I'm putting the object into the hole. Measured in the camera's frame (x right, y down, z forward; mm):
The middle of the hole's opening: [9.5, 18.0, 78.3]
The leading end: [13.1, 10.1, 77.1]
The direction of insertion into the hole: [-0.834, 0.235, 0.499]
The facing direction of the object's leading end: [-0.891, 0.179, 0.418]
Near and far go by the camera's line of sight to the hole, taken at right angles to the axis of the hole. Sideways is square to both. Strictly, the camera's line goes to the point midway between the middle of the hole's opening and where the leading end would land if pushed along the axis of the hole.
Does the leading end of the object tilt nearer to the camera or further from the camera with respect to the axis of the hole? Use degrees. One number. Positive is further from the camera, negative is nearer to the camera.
-6
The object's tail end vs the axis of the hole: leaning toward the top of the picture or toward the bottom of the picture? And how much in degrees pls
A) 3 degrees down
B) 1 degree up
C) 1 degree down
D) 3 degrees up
A
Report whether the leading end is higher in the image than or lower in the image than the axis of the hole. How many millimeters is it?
6.9 mm higher
